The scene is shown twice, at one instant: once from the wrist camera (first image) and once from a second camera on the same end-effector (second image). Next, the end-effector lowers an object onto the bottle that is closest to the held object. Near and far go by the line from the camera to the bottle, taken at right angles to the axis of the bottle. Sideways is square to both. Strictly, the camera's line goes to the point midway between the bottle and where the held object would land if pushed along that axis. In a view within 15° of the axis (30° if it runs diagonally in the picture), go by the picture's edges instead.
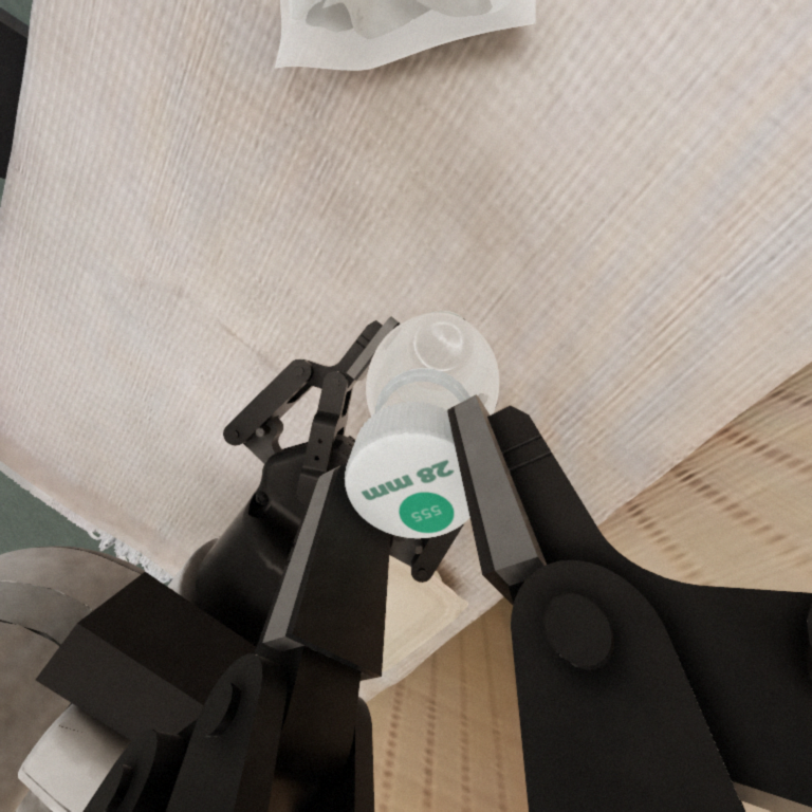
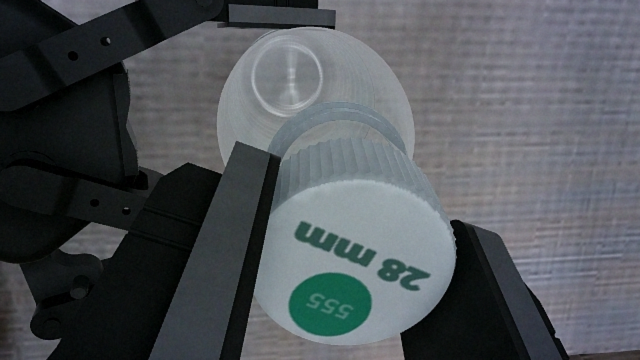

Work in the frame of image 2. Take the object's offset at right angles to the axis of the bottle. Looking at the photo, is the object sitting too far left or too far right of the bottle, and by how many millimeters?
Too far left, 2.3 mm

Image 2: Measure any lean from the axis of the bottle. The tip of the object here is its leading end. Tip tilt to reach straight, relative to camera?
5° away from the camera.

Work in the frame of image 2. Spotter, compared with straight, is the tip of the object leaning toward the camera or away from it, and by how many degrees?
Toward the camera, 5°

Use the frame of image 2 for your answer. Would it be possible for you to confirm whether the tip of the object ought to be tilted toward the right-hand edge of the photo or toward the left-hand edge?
It ought to be tilted toward the left-hand edge.
